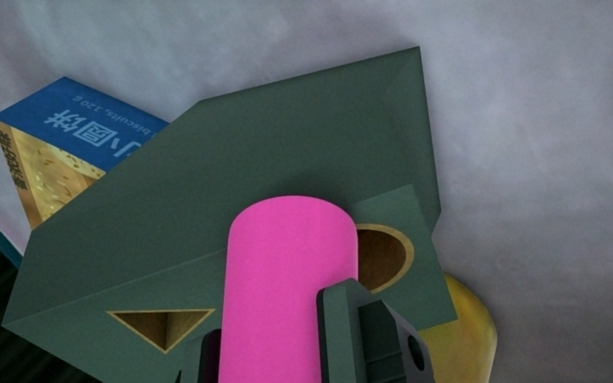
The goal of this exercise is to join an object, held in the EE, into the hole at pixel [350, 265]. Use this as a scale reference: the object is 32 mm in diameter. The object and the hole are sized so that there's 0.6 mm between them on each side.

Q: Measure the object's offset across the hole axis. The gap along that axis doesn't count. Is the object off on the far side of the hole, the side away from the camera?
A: No
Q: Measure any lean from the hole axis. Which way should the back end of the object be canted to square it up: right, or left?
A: It should be canted right.
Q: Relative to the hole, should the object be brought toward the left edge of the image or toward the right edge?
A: It should be brought toward the right edge.
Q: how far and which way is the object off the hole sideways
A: 14 mm left
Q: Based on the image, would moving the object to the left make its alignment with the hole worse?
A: Yes
